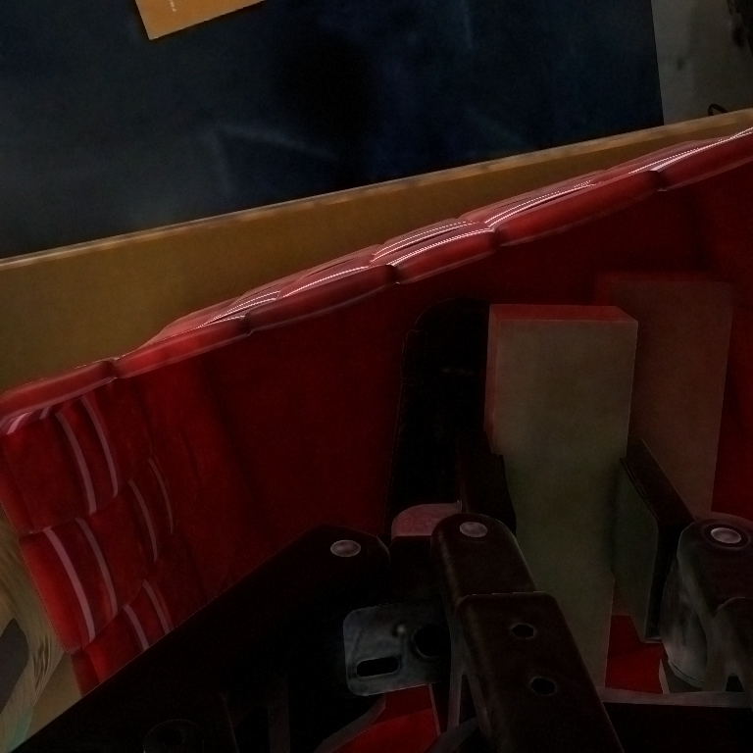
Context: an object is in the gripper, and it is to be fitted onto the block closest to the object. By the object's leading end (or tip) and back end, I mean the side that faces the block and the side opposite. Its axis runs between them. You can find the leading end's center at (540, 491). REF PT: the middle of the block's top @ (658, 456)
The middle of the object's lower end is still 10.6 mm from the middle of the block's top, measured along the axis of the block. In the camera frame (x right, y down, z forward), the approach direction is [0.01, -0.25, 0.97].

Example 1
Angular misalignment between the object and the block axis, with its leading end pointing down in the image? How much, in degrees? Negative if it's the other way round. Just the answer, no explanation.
0

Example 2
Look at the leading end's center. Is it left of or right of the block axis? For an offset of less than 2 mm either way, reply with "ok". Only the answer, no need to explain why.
Left

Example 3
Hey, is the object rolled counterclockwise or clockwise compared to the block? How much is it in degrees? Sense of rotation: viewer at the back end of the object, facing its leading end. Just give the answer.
0°

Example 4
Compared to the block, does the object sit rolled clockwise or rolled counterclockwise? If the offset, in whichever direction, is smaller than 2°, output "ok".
ok

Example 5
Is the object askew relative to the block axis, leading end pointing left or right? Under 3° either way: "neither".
neither

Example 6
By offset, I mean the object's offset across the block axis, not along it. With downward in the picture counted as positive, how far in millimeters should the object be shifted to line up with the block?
-3.6 mm
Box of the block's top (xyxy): [584, 278, 739, 618]
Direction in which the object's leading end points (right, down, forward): [0.02, -0.25, 0.97]
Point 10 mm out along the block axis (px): (673, 473)
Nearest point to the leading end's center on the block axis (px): (674, 474)
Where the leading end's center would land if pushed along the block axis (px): (531, 472)
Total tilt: 1°
